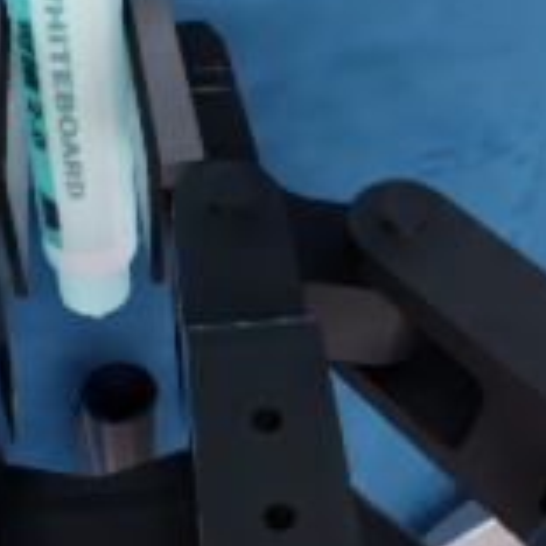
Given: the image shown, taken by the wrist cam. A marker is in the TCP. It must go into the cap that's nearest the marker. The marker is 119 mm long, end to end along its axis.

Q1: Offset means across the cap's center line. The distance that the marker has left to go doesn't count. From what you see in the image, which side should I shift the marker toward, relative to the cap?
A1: The right
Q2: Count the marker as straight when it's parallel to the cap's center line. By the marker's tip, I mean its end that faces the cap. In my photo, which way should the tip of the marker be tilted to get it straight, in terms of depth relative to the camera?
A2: Toward the camera
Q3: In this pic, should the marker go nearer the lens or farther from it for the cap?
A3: Farther
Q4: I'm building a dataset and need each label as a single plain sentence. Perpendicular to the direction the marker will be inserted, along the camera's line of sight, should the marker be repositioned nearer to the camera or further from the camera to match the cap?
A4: It should be repositioned further from the camera.
